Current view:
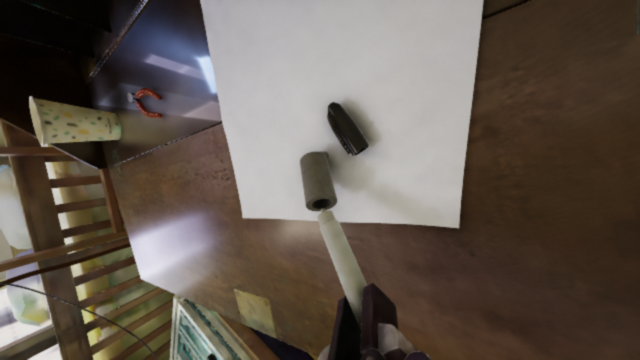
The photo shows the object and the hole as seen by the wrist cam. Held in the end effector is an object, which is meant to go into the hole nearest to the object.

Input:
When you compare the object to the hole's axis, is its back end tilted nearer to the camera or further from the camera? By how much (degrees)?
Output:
1° nearer
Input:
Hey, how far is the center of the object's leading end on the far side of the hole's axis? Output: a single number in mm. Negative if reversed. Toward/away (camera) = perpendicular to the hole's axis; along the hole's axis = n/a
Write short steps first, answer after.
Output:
Leading end at (322, 208), hole at (321, 203)
Gap along the axis ≈ 3.2 mm
Pushed straight in, it lands at (321, 205)
Its miss has a component of 1.3 px further from the camera
Scale that way ≈ 0.55 px/mm
Offset = 1.3 / 0.55 = 2.4 mm
Answer: 2.4
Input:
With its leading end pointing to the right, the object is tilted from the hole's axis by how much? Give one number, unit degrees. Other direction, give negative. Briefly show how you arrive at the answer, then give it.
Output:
Leading end at (322, 208)
50 mm back along its center line: (347, 267)
If it were straight, that would be at (334, 272)
The difference has a component of 13.1 px to the right
At about 1.43 px/mm, that's 13.1 / 1.43 = 9.2 mm
Its back end leans asin(9.2 / 50) = 11° that way, so its leading end points to the left
Answer: -11
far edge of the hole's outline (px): (322, 208)
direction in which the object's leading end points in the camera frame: [-0.34, -0.75, 0.57]
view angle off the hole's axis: 62°
